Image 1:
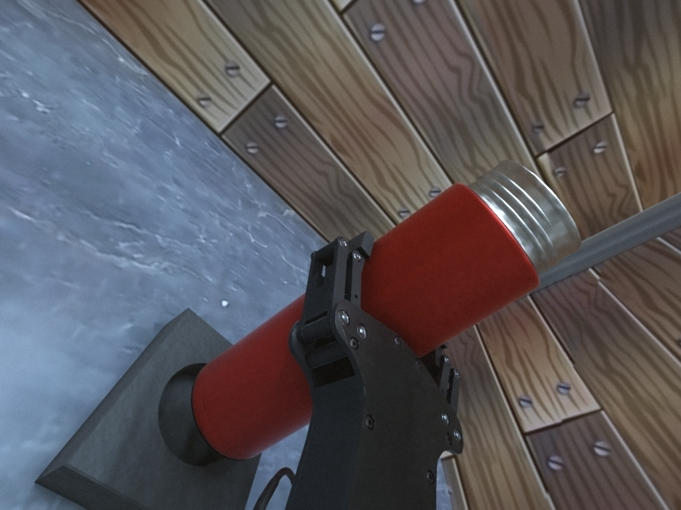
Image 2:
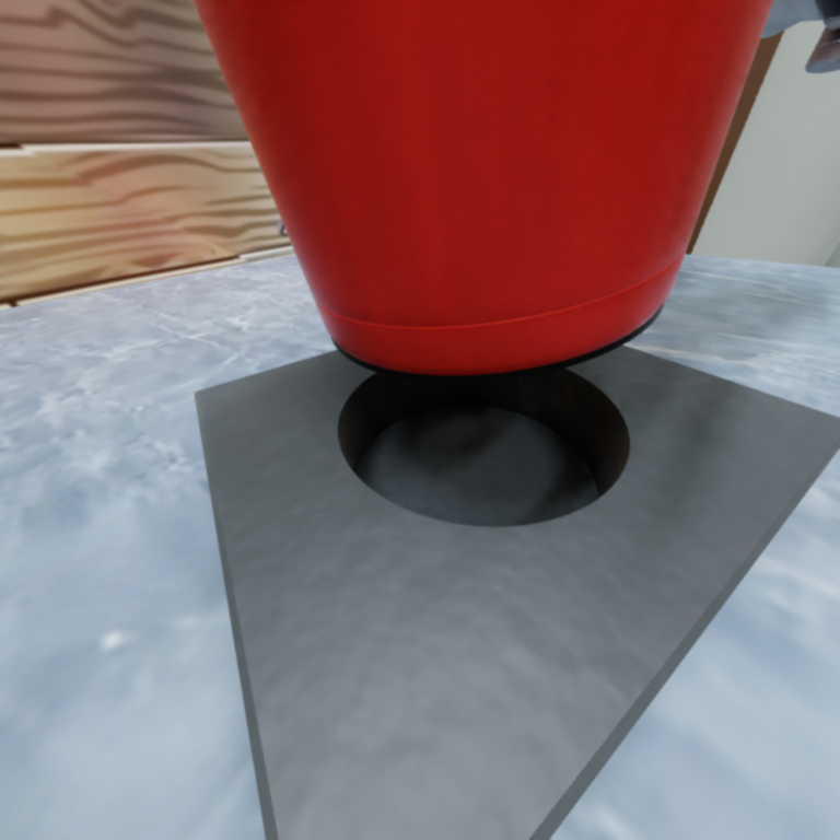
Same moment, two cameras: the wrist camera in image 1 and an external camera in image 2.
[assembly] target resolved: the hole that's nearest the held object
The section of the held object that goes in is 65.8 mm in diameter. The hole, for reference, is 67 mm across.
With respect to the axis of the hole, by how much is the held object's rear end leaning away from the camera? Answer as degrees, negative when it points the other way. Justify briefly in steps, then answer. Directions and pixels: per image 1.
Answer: If it were straight, the held object would be seen about 41° from end-on
It's seen about 48° from end-on
Its rear end leans 48 - 41 = 7° farther from the camera, so its leading end points closer to the camera
Answer: 7
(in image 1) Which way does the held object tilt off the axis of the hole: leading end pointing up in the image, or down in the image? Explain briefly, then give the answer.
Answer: Leading end at (233, 406)
50 mm back along its center line: (289, 369)
If it were straight, that would be at (287, 378)
The difference has a component of 7.6 px up in the image
At about 1.69 px/mm, that's 7.6 / 1.69 = 4.5 mm
Its rear end leans asin(4.5 / 50) = 5° that way, so its leading end points down in the image
Answer: down
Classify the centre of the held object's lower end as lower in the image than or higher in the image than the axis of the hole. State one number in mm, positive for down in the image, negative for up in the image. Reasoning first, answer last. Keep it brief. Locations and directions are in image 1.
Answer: Leading end at (233, 406), hole at (206, 410)
Gap along the axis ≈ 25.8 mm
Pushed straight in, it lands at (209, 419)
Its miss has a component of 9.2 px down in the image
Scale that way ≈ 1.5 px/mm
Offset = 9.2 / 1.5 = 6.1 mm
Answer: 6.1
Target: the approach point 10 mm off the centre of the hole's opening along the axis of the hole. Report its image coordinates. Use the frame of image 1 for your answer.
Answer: (215, 405)
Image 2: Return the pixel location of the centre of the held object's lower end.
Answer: (479, 292)
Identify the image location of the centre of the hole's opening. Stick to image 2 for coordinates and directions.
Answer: (474, 408)
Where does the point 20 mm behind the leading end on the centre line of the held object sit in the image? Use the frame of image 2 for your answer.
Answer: (473, 177)
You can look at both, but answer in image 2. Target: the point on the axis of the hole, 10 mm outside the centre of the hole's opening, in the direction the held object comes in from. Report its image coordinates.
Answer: (477, 372)
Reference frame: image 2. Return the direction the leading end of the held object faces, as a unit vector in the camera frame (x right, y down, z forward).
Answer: [0.17, 0.73, 0.66]
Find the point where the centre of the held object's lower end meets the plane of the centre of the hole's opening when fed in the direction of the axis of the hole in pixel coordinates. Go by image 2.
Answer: (473, 394)
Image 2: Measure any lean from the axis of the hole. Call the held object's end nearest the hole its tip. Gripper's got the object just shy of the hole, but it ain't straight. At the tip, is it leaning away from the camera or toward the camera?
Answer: Away
